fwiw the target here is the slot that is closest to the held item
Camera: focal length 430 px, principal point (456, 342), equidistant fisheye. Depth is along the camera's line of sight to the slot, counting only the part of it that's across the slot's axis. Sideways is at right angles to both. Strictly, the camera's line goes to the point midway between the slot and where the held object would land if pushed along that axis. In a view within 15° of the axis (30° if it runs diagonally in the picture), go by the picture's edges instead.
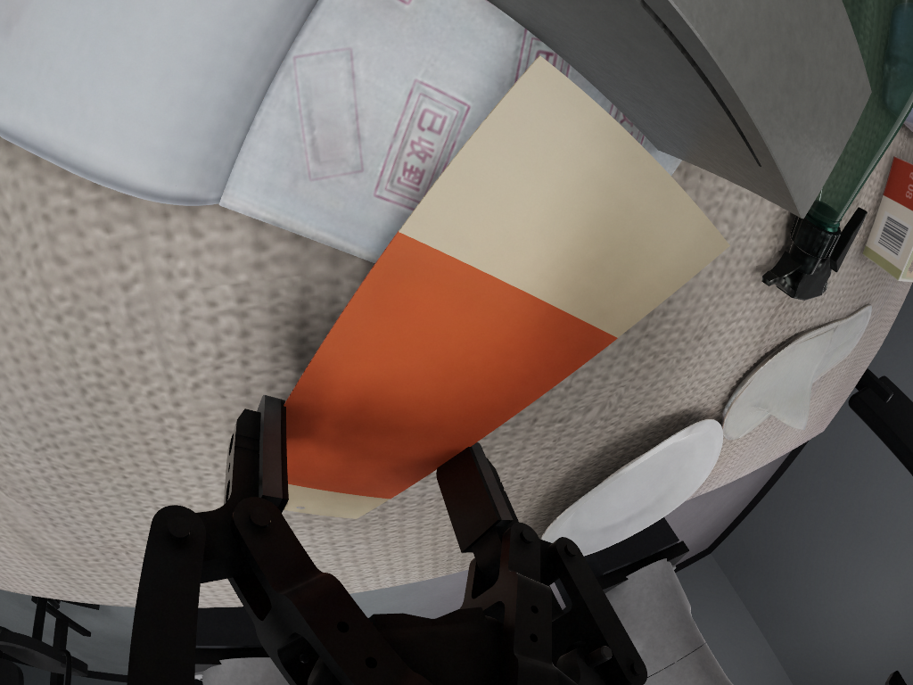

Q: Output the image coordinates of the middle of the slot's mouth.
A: (703, 76)
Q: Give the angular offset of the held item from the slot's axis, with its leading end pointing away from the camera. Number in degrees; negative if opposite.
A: -13
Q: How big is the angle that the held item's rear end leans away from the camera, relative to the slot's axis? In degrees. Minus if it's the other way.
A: 13
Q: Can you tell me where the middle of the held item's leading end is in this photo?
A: (664, 169)
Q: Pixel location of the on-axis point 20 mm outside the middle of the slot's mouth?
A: (657, 146)
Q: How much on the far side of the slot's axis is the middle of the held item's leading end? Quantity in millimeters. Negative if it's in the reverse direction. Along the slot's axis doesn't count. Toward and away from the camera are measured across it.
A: -6.0
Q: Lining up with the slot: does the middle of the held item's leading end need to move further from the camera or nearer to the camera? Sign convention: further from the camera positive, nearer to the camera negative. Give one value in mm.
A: 6.0
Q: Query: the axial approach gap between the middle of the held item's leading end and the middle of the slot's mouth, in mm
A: 24.6 mm
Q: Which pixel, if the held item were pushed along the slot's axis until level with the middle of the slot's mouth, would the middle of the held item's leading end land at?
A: (724, 77)
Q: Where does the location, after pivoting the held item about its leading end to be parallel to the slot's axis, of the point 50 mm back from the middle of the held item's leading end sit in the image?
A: (520, 367)
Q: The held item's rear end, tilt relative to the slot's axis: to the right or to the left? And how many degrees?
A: left, 11°
